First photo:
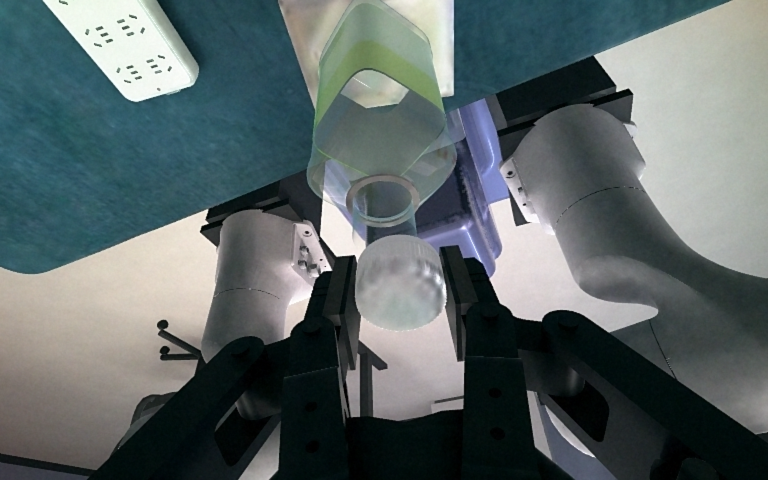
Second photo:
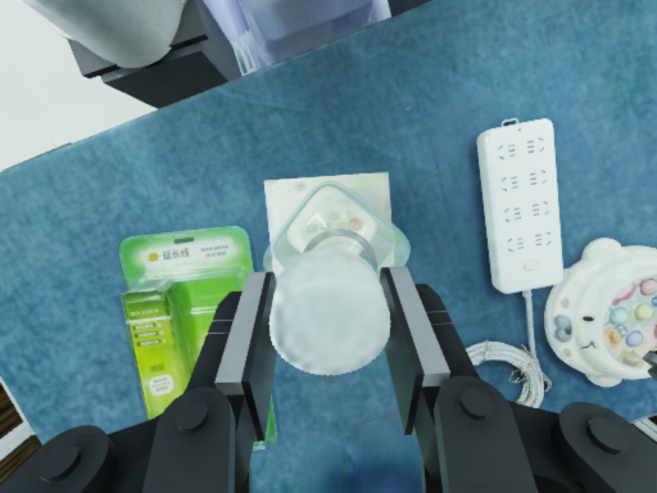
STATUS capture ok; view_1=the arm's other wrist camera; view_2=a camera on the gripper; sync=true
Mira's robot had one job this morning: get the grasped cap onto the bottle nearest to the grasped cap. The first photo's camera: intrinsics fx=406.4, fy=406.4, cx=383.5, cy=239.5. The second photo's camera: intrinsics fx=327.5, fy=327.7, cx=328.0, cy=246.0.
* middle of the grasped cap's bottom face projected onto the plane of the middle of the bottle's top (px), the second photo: (327, 267)
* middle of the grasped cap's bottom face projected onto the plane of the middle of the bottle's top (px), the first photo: (393, 202)
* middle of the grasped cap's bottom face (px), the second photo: (328, 294)
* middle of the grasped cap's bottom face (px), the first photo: (399, 269)
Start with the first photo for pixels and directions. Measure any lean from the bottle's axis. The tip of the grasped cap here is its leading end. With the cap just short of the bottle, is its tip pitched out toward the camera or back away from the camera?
Back away from the camera
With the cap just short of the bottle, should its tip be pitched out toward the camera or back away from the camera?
Out toward the camera
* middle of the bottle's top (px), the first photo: (382, 203)
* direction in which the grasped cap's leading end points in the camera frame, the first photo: [-0.01, -0.58, 0.82]
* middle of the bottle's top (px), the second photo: (338, 267)
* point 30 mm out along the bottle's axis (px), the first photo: (385, 259)
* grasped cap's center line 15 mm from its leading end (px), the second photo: (330, 326)
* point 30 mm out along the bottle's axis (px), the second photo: (343, 289)
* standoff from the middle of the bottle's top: 35 mm
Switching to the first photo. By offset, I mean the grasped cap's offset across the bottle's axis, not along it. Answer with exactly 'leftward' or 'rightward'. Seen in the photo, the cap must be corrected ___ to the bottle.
leftward
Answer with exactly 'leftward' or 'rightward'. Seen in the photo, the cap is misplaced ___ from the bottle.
rightward
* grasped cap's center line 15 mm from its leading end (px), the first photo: (400, 296)
